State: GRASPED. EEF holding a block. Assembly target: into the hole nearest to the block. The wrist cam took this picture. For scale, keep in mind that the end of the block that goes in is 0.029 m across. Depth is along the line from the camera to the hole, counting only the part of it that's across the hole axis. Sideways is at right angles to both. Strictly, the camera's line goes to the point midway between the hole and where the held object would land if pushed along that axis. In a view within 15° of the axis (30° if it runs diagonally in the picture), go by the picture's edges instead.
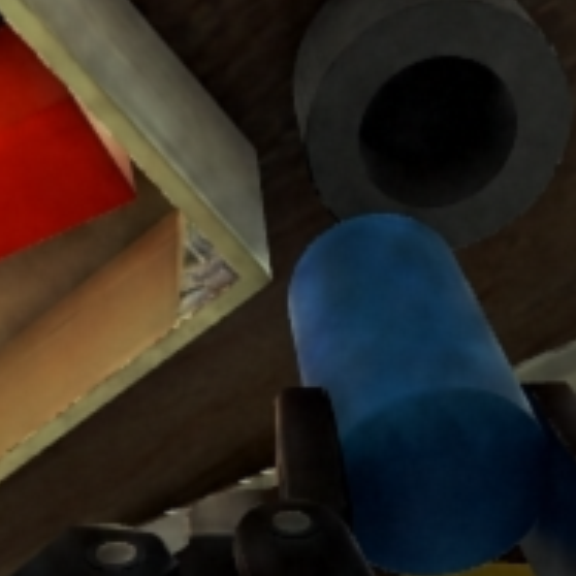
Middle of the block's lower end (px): (373, 293)
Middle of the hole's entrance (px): (437, 135)
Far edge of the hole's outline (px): (459, 202)
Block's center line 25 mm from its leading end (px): (395, 361)
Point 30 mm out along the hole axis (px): (466, 199)
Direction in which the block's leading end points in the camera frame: [0.03, -0.53, 0.85]
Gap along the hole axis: 41.6 mm
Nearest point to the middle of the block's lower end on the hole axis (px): (480, 228)
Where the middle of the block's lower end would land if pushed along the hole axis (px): (346, 193)
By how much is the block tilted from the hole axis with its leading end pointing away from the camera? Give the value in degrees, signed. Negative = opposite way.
3
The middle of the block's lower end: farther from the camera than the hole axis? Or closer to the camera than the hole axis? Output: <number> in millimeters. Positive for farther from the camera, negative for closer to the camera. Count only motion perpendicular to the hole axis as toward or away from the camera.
4.4
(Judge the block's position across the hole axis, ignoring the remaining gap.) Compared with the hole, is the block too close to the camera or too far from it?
Too far
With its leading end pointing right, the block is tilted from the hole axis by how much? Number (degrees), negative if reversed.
-2
